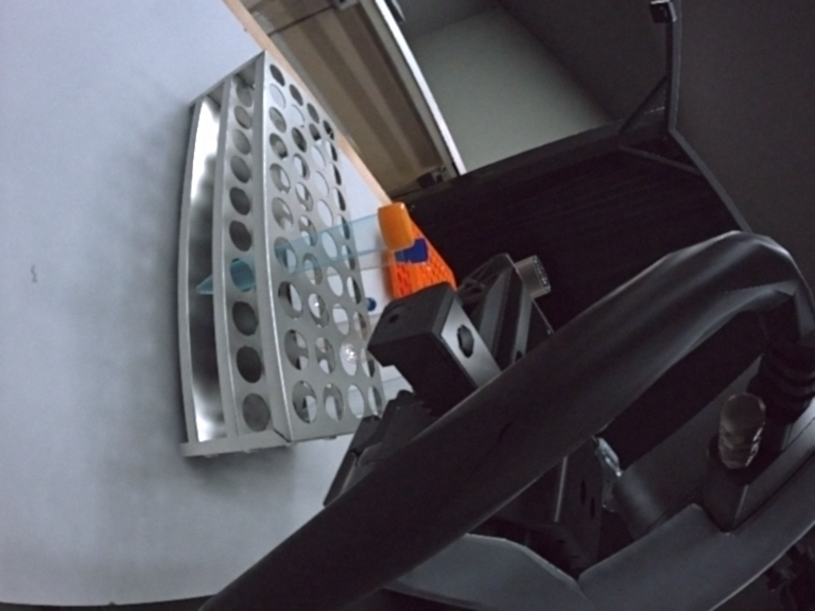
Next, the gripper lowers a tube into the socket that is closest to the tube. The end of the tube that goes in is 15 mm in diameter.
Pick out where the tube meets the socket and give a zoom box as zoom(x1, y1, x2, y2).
zoom(270, 300, 380, 410)
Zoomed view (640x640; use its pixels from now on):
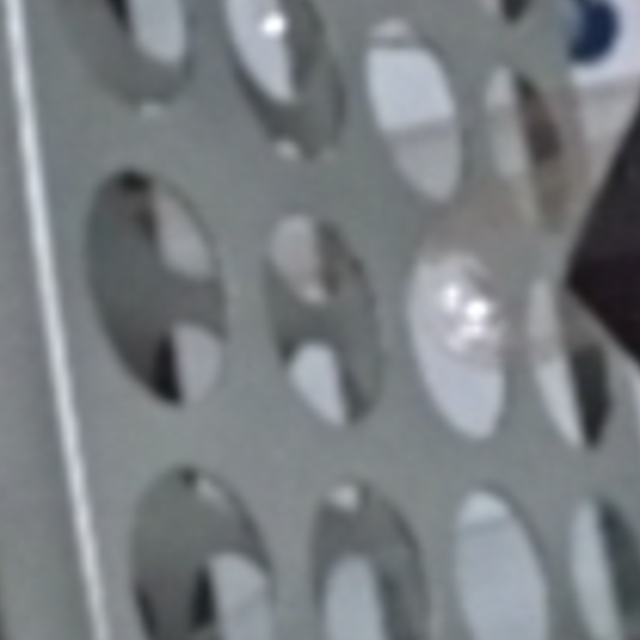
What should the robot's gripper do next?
Tilt the tube's tail end 5 deg toward the bottom of the picture and 10 deg further from the camera, pivoting on its leading end. Shift the tube 1.5 mm toward the top of the picture and 2.8 mm nearer to the camera. Then push it straight in.
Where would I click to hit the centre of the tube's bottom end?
(438, 305)
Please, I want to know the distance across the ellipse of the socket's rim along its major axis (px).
217
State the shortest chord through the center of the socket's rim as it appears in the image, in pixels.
109
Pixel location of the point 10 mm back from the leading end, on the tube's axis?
(528, 269)
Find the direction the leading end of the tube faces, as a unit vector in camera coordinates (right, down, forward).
[-0.82, 0.35, 0.45]
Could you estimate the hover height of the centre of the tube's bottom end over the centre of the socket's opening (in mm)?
9.3
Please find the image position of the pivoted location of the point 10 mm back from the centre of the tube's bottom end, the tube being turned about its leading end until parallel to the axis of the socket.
(542, 276)
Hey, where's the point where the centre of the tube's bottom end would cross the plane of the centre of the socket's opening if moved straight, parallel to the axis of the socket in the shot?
(346, 330)
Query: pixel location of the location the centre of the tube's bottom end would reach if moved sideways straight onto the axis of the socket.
(418, 292)
